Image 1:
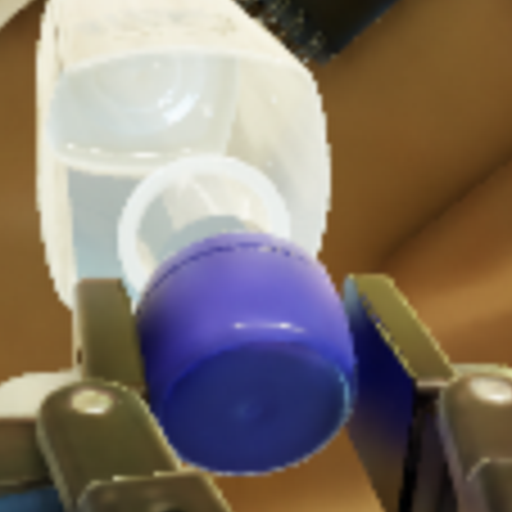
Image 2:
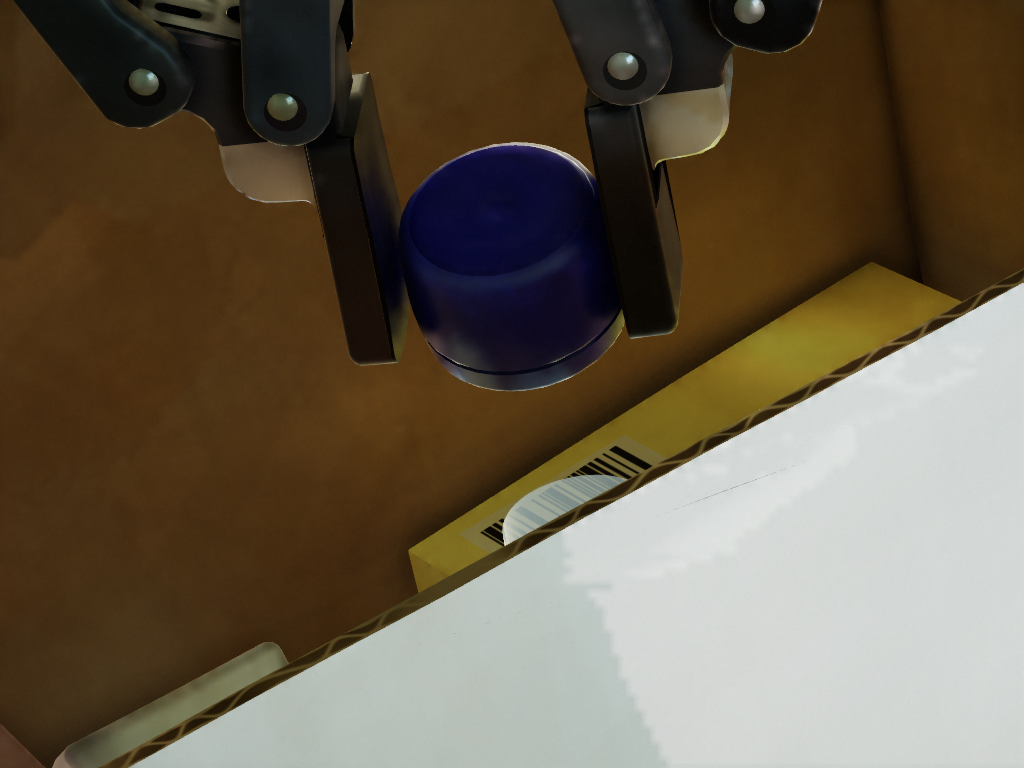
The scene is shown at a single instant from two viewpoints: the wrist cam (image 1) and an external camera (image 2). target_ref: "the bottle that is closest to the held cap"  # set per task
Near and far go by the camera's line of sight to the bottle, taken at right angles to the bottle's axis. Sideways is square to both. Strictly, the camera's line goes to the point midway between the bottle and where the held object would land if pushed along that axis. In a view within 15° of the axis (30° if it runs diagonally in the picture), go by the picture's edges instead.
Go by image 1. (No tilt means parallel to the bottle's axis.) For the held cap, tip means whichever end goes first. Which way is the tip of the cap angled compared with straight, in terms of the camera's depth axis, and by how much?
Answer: Toward the camera, 14°
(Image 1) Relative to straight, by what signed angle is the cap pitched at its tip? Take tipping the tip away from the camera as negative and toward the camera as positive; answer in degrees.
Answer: +14°
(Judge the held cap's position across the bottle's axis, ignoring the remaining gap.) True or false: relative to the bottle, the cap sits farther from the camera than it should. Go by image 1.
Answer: False
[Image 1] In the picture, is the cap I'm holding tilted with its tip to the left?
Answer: No
